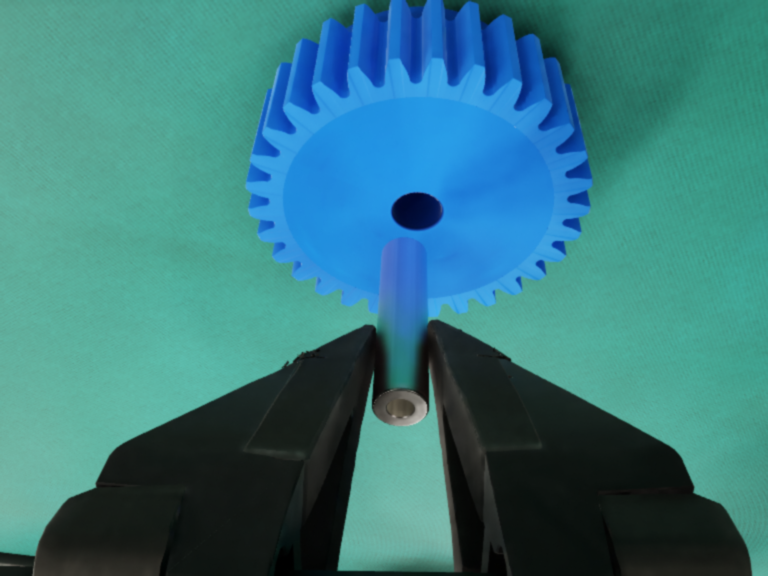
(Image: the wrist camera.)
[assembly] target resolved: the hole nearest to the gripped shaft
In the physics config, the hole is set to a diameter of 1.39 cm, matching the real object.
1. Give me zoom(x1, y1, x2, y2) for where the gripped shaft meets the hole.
zoom(270, 180, 530, 440)
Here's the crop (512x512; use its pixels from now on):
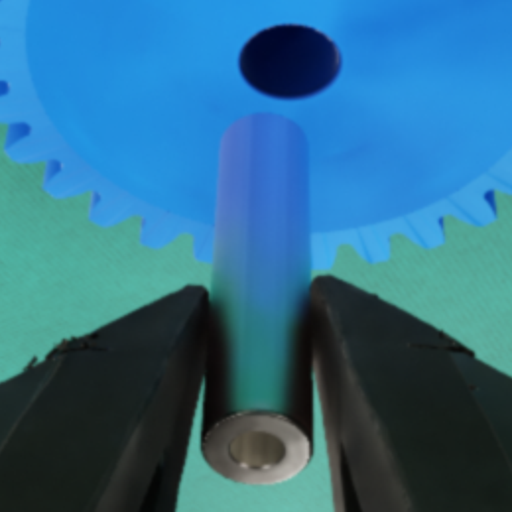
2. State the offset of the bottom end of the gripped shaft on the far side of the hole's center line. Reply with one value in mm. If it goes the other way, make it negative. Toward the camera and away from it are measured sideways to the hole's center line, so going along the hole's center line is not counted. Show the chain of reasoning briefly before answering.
Leading end at (264, 147), hole at (289, 63)
Gap along the axis ≈ 18.6 mm
Pushed straight in, it lands at (266, 53)
Its miss has a component of 9.4 px closer to the camera
Scale that way ≈ 5.12 px/mm
Offset = 9.4 / 5.12 = 1.8 mm
Final answer: -1.8
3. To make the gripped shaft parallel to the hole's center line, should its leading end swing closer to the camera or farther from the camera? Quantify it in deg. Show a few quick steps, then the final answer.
Leading end at (264, 147)
50 mm back along its center line: (257, 426)
If it were straight, that would be at (257, 469)
The difference has a component of 38.0 px closer to the camera
At about 4.82 px/mm, that's 38.0 / 4.82 = 7.9 mm
Its back end leans asin(7.9 / 50) = 9° that way, so its leading end points farther from the camera
Final answer: closer, 9°
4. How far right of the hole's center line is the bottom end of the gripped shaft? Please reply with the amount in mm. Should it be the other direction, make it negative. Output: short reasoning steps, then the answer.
Leading end at (264, 147), hole at (289, 63)
Gap along the axis ≈ 18.6 mm
Pushed straight in, it lands at (266, 53)
Its miss has a component of 23.7 px left
Scale that way ≈ 6.92 px/mm
Offset = 23.7 / 6.92 = 3.4 mm
Final answer: -3.4
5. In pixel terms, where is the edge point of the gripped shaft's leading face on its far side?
(264, 182)
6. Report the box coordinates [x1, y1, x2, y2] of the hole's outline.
[242, 27, 338, 97]
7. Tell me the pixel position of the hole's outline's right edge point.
(338, 63)
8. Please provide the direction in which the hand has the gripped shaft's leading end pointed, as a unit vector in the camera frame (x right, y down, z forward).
[0.04, -0.64, 0.77]
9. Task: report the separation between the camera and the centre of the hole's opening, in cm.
20.5 cm
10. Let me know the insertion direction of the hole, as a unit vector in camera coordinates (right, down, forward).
[0.03, -0.75, 0.66]
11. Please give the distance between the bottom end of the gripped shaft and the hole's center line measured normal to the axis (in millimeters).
3.9 mm
